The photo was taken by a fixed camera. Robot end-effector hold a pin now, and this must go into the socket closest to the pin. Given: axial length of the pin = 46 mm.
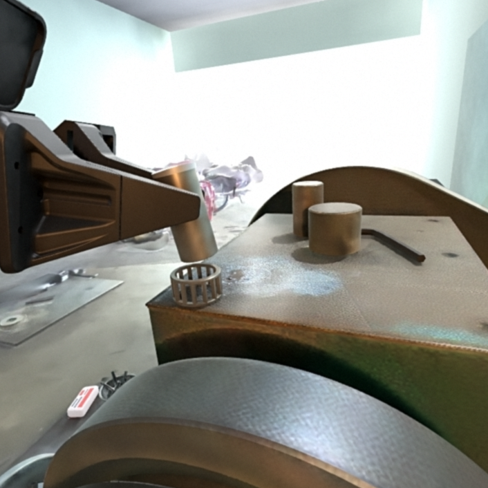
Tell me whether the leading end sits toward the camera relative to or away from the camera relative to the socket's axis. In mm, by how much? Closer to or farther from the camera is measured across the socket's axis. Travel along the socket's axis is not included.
away, 9.7 mm
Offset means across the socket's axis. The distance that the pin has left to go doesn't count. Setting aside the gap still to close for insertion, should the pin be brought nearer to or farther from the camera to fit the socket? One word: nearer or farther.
nearer
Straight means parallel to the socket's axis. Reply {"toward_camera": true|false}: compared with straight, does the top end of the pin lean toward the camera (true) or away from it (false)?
{"toward_camera": false}
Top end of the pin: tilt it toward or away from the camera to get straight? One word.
toward
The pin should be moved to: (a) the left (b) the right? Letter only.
a
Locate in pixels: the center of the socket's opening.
(195, 271)
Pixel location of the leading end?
(199, 255)
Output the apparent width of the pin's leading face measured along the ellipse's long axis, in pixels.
39 px
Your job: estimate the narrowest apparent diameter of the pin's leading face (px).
11 px
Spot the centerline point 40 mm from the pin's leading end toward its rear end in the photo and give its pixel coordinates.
(176, 179)
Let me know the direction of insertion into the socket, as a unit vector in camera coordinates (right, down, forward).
[0.07, 0.95, 0.31]
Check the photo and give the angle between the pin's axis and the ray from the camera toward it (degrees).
74°
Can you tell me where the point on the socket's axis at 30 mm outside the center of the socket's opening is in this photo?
(188, 211)
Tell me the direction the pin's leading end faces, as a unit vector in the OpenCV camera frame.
[0.24, 0.93, 0.28]
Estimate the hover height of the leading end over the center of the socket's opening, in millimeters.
4.6 mm
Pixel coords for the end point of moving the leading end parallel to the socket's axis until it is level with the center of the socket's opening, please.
(200, 264)
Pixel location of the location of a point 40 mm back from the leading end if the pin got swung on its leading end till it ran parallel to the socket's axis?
(190, 176)
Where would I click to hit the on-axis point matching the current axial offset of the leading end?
(194, 262)
